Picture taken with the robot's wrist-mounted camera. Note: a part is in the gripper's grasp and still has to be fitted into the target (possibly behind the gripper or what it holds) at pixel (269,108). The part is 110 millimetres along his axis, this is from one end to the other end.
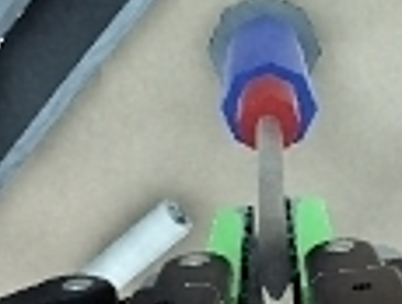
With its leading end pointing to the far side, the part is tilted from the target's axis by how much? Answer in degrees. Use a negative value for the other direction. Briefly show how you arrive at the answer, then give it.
If it were straight, the part would be seen about 18° from end-on
It's seen about 20° from end-on
Its rear end leans 20 - 18 = 2° to the far side, so its leading end points to the near side
=> -2
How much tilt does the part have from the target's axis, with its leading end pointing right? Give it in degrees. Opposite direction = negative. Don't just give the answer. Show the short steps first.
Leading end at (267, 101)
50 mm back along its center line: (270, 166)
If it were straight, that would be at (272, 160)
The difference has a component of 2.6 px left
At about 3.77 px/mm, that's 2.6 / 3.77 = 0.7 mm
Its rear end leans asin(0.7 / 50) = 1° that way, so its leading end points right
=> 1
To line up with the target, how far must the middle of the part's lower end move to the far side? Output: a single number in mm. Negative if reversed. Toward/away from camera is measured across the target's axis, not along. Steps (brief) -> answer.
Leading end at (267, 101), target at (269, 108)
Gap along the axis ≈ 5.0 mm
Pushed straight in, it lands at (267, 97)
Its miss has a component of 11.7 px to the near side
Scale that way ≈ 2.84 px/mm
Offset = 11.7 / 2.84 = 4.1 mm
=> 4.1
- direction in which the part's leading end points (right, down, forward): [-0.01, -0.26, 0.97]
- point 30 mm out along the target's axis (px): (272, 140)
